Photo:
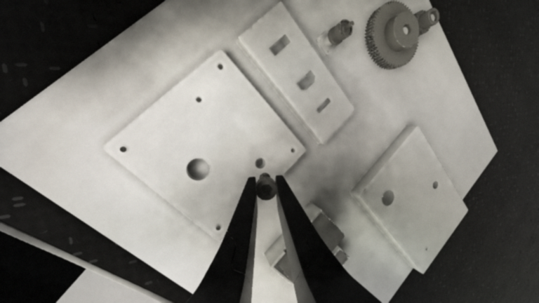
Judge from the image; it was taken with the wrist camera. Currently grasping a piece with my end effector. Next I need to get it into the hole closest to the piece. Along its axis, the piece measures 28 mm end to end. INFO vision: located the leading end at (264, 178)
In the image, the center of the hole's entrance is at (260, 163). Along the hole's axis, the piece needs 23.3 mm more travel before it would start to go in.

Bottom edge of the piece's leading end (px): (264, 183)
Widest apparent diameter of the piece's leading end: 11 px
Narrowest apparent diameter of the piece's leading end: 11 px
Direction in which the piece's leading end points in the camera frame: [-0.06, -0.12, 0.99]
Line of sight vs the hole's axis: 18°
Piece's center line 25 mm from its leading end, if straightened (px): (276, 186)
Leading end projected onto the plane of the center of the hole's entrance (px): (257, 172)
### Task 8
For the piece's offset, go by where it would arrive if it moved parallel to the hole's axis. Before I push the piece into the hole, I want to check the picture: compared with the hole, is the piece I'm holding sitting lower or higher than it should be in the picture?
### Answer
lower
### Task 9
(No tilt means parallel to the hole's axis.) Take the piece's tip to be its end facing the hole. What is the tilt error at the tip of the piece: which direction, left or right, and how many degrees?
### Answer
Right, 15°
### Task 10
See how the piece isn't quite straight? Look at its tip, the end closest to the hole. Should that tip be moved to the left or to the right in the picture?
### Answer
Left
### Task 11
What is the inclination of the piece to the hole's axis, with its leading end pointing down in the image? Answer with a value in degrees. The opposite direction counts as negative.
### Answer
-2
